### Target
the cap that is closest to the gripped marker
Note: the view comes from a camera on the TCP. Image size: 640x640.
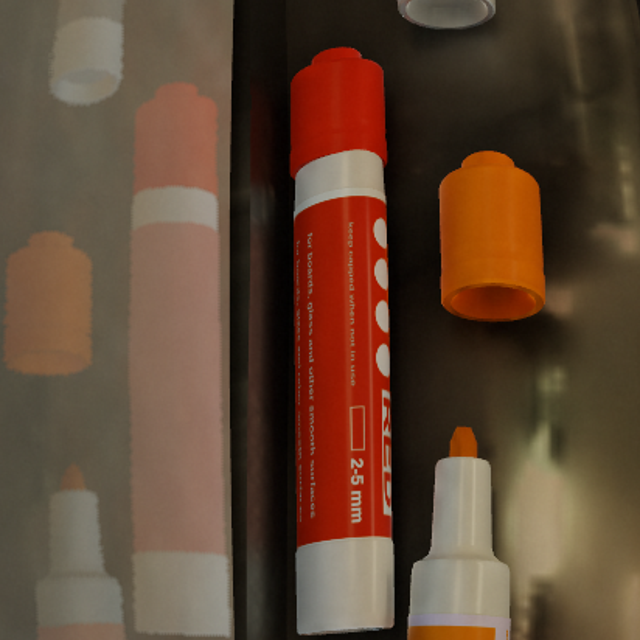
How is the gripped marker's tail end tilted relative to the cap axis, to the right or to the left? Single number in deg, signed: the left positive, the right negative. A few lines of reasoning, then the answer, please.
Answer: Leading end at [463, 427]
30 mm back along its center line: [463, 595]
If it were straight, that would be at [465, 595]
The difference has a component of 2.5 px to the left
At about 5.88 px/mm, that's 2.5 / 5.88 = 0.4 mm
Its tail end leans asin(0.4 / 30) = 1° that way, so its leading end points to the right
=> 1

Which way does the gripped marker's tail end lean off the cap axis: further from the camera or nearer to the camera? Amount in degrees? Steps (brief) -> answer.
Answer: If it were straight, the gripped marker would be seen about 74° from end-on
It's seen about 74° from end-on
Its tail end leans 74 - 74 = 0°
=> 0°

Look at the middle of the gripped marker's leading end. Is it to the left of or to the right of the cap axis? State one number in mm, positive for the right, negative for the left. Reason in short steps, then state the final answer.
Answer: Leading end at [463, 427], cap at [493, 303]
Gap along the axis ≈ 23.1 mm
Pushed straight in, it lands at [460, 309]
Its miss has a component of 33.7 px to the left
Scale that way ≈ 5.77 px/mm
Offset = 33.7 / 5.77 = 5.8 mm
=> -5.8

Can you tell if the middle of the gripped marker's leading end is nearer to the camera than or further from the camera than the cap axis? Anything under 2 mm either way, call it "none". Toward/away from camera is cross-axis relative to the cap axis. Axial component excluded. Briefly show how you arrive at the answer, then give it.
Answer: Leading end at [463, 427], cap at [493, 303]
Gap along the axis ≈ 23.1 mm
Pushed straight in, it lands at [460, 309]
Its miss has a component of 6.3 px further from the camera
Scale that way ≈ 2.19 px/mm
Offset = 6.3 / 2.19 = 2.9 mm
=> Further
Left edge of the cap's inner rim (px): [452, 303]
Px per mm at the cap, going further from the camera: 2.2
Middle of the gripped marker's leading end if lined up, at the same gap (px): [498, 423]
